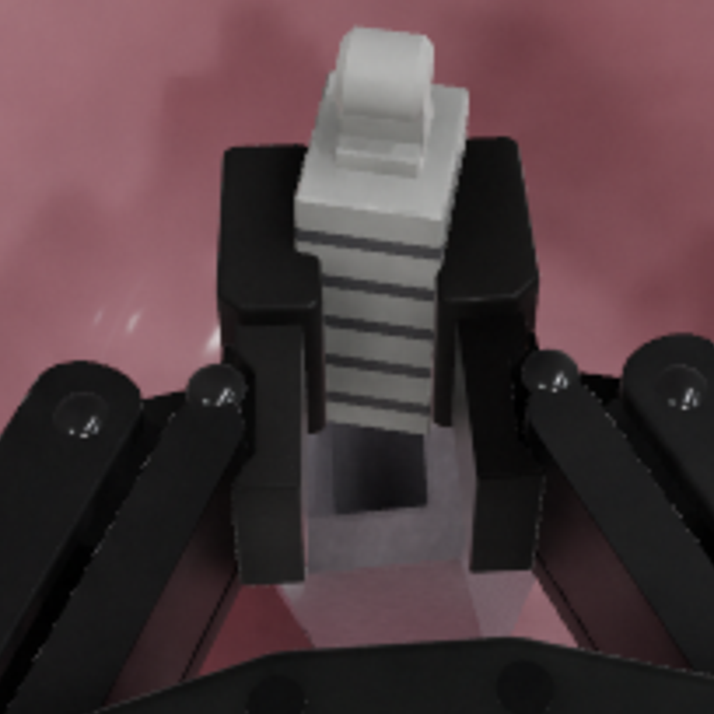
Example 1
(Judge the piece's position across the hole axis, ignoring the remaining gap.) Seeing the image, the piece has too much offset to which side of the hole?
The right

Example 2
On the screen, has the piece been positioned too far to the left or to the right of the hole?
It has been positioned too far to the right.

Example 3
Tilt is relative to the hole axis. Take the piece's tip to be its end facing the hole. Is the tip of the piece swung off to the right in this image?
No.

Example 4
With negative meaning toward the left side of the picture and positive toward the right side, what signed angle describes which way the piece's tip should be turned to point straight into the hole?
+10°

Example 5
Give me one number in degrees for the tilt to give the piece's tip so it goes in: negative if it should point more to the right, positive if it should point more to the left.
-10°

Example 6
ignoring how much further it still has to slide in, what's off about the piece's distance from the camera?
it's too close

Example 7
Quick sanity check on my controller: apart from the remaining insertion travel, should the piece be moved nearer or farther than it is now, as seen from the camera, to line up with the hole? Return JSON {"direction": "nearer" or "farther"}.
{"direction": "farther"}

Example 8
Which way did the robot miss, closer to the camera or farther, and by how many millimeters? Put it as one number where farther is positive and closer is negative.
-9.2 mm

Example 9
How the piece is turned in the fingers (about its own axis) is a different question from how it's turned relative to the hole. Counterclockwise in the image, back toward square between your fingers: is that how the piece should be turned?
Yes

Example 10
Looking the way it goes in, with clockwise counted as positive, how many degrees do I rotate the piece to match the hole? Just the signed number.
-12

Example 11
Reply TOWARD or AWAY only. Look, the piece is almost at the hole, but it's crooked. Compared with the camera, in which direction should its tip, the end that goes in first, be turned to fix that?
AWAY
